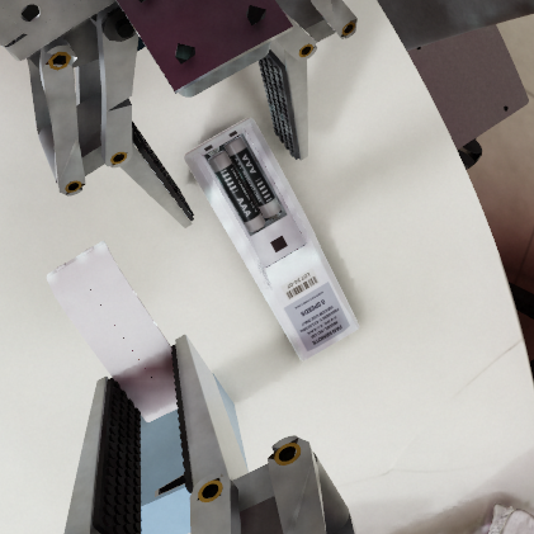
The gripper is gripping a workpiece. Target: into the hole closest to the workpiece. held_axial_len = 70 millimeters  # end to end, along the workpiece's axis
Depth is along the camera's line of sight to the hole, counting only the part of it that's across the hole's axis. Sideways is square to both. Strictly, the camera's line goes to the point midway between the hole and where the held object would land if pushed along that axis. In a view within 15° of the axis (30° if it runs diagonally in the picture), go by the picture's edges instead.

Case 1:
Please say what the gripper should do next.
Move the workpiece 15.0 mm left and 15.0 mm farther from the camera. Then guide it straight in.
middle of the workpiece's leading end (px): (175, 408)
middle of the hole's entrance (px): (185, 478)
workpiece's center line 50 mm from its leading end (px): (103, 305)
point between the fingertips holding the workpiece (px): (155, 382)
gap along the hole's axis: 39.2 mm
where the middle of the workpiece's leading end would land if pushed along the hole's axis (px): (224, 472)
